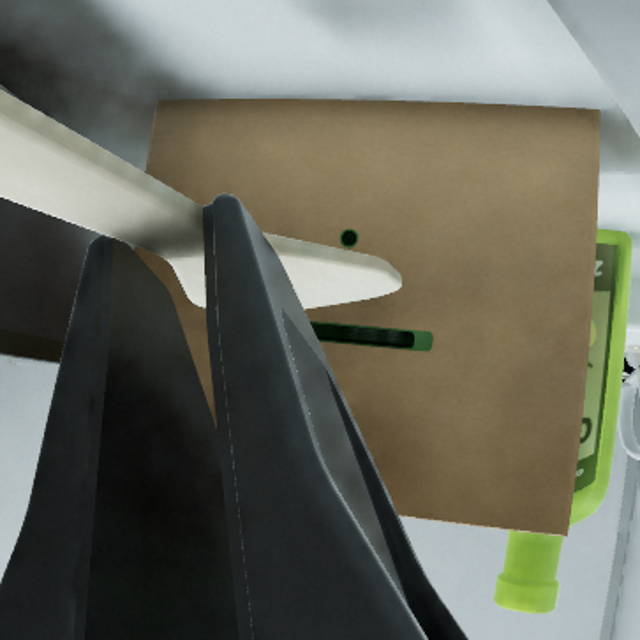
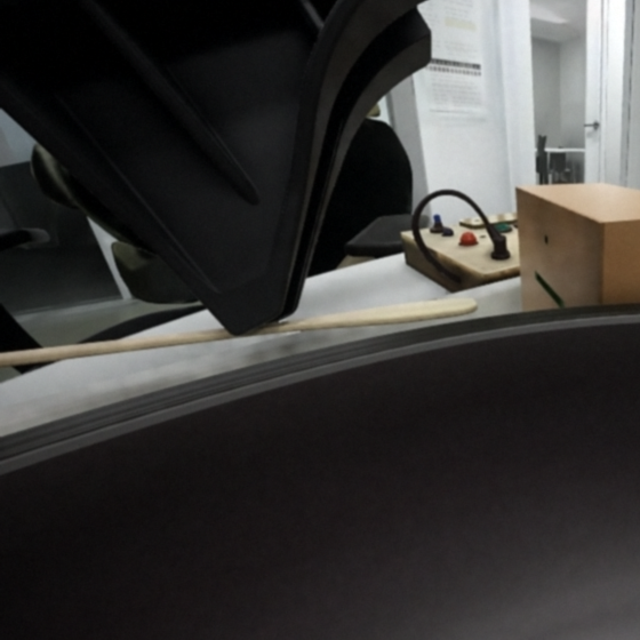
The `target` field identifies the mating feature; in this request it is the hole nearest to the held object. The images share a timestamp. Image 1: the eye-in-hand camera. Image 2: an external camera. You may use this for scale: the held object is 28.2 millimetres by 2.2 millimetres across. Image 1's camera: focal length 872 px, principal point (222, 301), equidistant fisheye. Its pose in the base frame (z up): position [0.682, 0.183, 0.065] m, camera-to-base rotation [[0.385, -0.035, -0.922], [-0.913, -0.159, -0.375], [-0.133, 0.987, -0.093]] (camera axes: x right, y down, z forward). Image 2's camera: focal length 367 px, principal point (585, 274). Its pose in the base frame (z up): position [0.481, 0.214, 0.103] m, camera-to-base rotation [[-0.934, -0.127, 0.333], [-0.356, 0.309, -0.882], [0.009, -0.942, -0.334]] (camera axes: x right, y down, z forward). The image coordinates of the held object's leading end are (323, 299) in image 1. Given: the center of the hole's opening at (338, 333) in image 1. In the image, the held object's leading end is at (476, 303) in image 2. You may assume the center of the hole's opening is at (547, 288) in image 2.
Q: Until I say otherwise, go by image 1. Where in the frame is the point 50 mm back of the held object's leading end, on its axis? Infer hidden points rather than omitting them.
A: (215, 248)

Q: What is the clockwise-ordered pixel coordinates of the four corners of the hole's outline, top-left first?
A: (267, 318), (415, 332), (413, 348), (265, 334)

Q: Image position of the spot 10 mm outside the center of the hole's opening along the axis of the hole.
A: (326, 327)

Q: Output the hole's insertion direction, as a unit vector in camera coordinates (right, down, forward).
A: [0.35, 0.13, 0.93]

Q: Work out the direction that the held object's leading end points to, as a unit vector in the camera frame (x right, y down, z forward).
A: [0.34, 0.11, 0.93]

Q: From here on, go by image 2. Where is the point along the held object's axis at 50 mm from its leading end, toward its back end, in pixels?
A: (306, 323)

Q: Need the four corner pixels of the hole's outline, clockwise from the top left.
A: (537, 273), (560, 298), (560, 307), (537, 280)

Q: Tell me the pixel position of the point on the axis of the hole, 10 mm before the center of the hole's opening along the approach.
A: (521, 292)

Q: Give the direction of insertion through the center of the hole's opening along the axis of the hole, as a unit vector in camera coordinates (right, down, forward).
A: [0.92, -0.12, 0.37]

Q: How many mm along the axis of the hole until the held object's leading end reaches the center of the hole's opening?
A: 25.7 mm

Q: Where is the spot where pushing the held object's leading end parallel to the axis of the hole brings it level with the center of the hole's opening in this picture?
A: (545, 293)

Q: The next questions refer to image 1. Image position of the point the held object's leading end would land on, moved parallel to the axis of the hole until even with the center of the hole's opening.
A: (356, 318)

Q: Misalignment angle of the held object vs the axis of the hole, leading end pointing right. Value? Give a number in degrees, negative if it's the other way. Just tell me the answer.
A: 0

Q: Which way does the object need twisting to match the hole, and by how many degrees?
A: Clockwise, 13°

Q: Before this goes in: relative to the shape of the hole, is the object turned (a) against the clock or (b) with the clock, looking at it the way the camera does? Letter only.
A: a

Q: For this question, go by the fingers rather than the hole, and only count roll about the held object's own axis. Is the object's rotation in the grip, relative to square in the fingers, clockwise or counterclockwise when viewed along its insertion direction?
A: Clockwise

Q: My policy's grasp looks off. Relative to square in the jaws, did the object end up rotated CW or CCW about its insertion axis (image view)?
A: CW

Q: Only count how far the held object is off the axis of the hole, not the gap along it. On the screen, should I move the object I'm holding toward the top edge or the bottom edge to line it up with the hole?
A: bottom

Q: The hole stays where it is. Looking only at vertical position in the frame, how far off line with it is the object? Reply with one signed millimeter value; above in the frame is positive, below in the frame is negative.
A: +2.7 mm

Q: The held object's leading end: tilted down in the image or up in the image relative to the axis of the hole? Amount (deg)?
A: up, 2 deg

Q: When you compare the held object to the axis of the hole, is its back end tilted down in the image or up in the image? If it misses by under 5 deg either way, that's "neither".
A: neither
